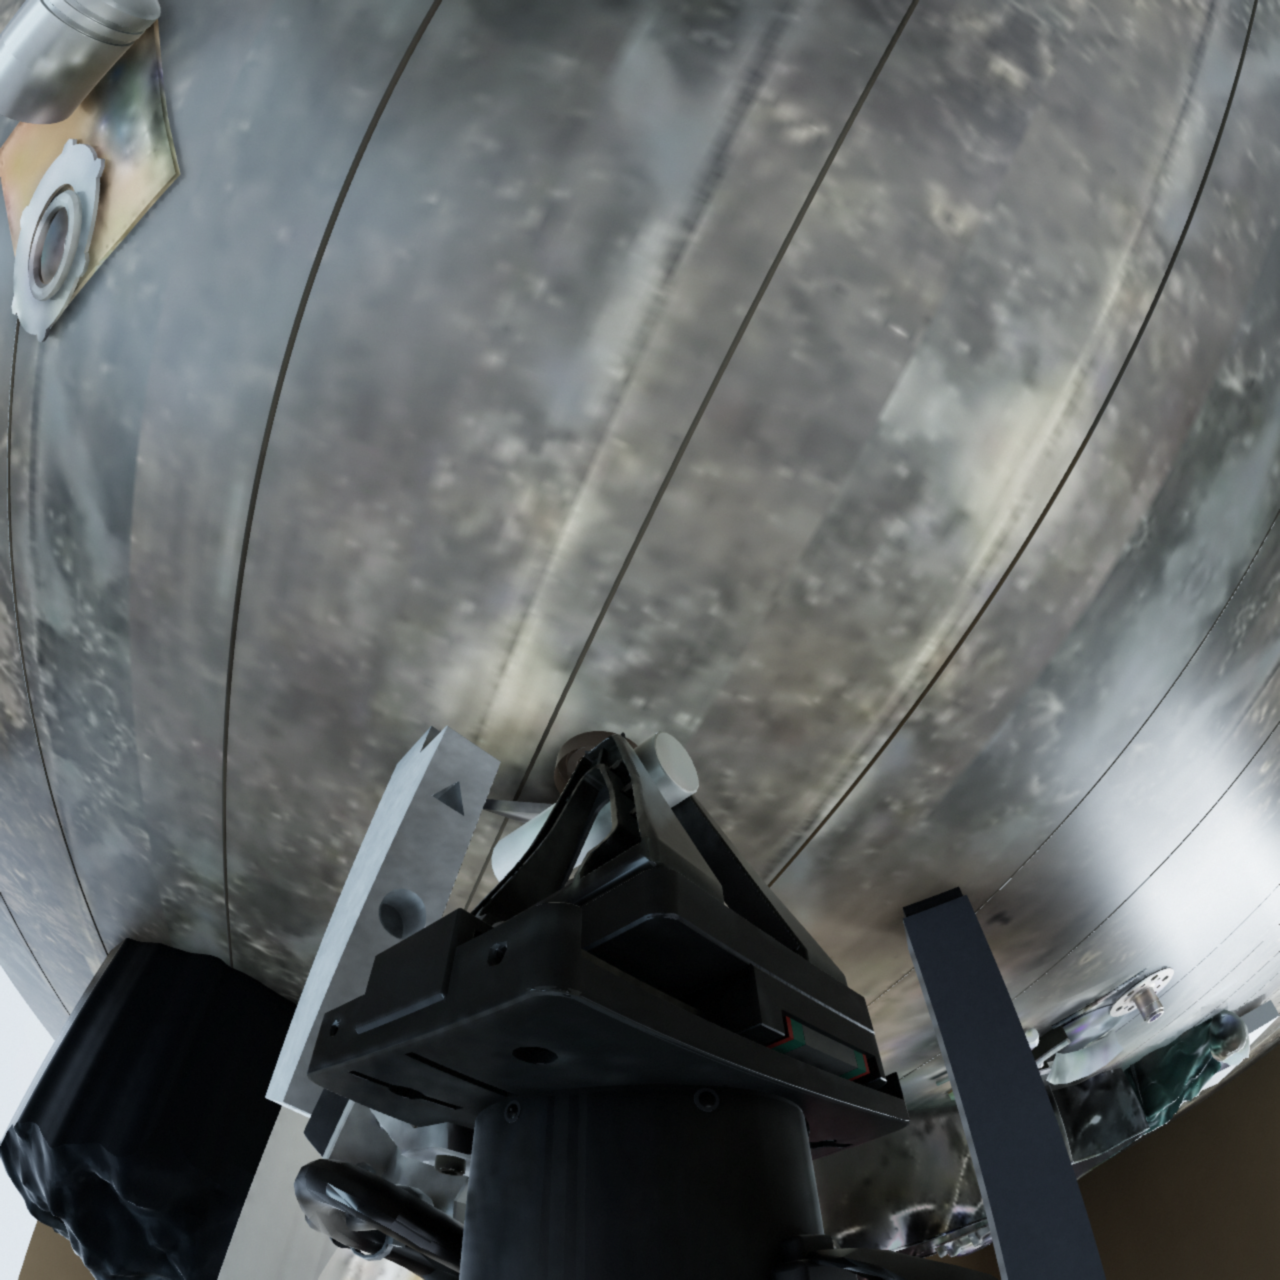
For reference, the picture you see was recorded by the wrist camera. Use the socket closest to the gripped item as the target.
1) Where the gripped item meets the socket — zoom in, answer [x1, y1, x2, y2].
[360, 640, 750, 1030]
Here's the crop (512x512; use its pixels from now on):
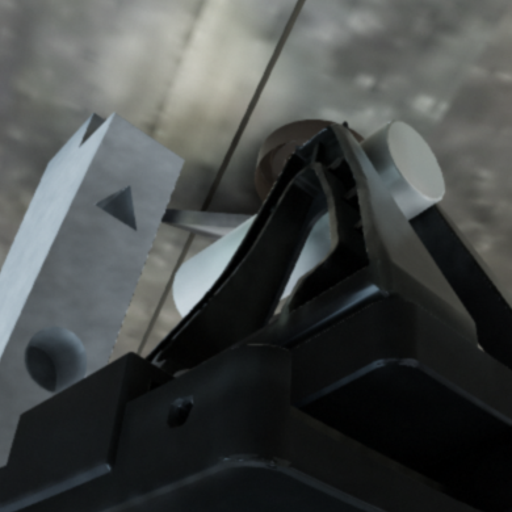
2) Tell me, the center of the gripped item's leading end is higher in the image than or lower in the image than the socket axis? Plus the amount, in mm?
1.3 mm lower
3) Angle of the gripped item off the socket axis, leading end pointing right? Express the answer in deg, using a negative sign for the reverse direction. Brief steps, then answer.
Leading end at (202, 297)
50 mm back along its center line: (361, 202)
If it were straight, that would be at (334, 221)
The difference has a component of 33.7 px right
At about 4.16 px/mm, that's 33.7 / 4.16 = 8.1 mm
Its rear end leans asin(8.1 / 50) = 9° that way, so its leading end points left
Final answer: -9
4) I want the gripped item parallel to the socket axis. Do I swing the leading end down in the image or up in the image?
up
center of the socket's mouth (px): (56, 359)
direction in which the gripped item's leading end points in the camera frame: [-0.75, 0.57, 0.33]
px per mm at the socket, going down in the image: 3.0
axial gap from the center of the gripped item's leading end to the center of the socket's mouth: 78.9 mm
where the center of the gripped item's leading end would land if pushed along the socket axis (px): (73, 368)
